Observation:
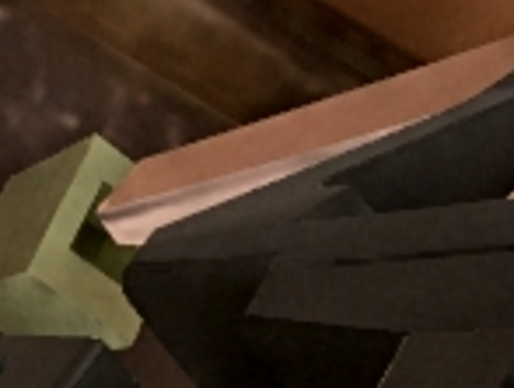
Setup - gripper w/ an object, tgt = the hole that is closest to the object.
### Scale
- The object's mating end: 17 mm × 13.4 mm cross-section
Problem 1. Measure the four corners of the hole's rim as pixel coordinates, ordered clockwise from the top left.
[103, 179], [154, 218], [122, 287], [68, 249]
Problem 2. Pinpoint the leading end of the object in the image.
[128, 201]
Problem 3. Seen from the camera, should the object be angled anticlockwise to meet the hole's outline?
Yes
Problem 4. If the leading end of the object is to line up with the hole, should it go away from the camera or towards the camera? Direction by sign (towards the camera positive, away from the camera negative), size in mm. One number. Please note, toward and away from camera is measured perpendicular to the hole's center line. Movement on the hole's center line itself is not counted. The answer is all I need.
3
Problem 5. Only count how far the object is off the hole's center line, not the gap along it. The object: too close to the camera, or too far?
Too far
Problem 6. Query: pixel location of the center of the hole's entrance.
[112, 233]
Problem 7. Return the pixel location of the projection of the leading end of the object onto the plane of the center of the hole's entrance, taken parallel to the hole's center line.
[116, 206]
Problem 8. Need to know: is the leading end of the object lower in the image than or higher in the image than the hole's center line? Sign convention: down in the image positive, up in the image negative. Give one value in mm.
-5
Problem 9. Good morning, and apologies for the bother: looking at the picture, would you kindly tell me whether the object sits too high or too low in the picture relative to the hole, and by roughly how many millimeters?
Too high, by 5 mm
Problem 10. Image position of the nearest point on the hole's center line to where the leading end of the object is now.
[125, 228]
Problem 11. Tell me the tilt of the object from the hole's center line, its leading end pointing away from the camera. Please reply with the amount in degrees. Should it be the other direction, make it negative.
-4
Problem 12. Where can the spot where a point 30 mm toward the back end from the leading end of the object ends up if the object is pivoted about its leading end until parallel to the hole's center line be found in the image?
[209, 168]
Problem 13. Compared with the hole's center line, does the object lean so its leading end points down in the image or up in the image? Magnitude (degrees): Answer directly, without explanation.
up, 10°
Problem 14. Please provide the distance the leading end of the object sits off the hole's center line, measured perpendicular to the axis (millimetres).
6 mm
